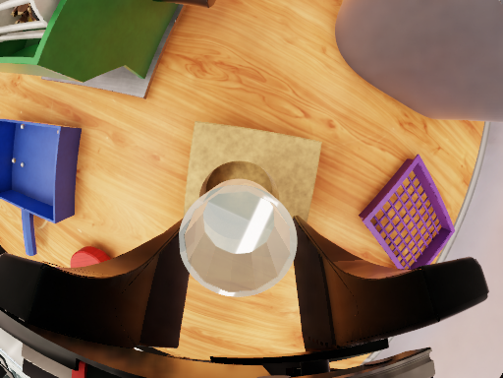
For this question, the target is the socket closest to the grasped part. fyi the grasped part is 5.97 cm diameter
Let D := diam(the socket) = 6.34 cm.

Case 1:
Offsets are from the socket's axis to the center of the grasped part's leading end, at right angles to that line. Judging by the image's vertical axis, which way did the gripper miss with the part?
Down
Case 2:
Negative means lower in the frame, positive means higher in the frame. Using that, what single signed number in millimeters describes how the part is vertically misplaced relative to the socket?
-11.4 mm
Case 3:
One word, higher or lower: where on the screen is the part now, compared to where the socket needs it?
lower
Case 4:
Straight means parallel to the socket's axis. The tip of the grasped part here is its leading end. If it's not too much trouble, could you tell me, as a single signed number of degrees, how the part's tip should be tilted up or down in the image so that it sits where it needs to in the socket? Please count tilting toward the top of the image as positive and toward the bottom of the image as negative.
+4°
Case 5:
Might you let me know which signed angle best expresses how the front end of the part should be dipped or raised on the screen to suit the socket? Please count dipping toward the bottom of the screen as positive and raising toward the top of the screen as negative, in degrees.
-4°
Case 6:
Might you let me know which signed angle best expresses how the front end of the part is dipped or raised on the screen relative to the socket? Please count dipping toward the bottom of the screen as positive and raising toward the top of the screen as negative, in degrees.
+4°
